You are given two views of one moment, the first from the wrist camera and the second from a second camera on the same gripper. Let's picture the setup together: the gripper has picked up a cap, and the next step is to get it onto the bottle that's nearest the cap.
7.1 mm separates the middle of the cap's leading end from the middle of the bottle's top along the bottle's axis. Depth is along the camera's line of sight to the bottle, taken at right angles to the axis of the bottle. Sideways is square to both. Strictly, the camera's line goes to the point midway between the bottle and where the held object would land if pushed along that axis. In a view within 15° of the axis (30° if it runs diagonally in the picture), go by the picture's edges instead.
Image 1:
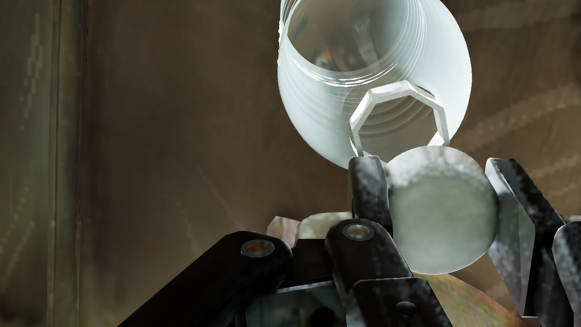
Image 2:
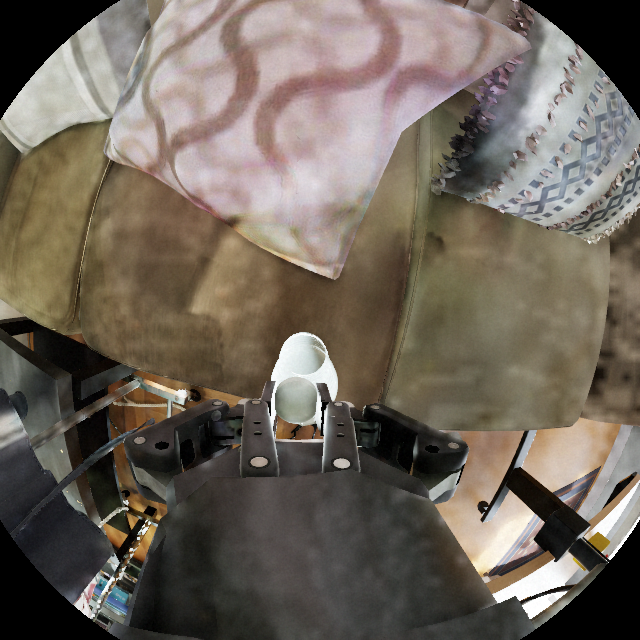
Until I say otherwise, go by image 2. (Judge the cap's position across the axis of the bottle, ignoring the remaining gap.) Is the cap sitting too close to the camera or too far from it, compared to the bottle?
Too close
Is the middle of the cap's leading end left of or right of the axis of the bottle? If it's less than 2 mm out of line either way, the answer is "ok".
Left
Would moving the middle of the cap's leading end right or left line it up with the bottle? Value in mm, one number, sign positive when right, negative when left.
6.0
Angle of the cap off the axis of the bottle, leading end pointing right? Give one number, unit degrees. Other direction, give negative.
-1
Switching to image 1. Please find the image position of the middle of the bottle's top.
(401, 137)
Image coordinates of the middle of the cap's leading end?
(429, 200)
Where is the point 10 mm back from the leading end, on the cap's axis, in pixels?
(436, 219)
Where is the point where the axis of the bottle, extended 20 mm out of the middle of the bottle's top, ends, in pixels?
(414, 168)
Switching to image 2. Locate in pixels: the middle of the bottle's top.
(305, 411)
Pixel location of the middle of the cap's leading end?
(296, 397)
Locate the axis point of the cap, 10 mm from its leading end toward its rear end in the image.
(296, 402)
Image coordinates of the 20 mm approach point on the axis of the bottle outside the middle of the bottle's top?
(306, 424)
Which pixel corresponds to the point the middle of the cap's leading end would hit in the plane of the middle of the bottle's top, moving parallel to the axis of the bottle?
(296, 393)
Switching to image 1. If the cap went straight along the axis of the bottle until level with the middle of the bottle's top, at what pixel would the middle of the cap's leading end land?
(424, 188)
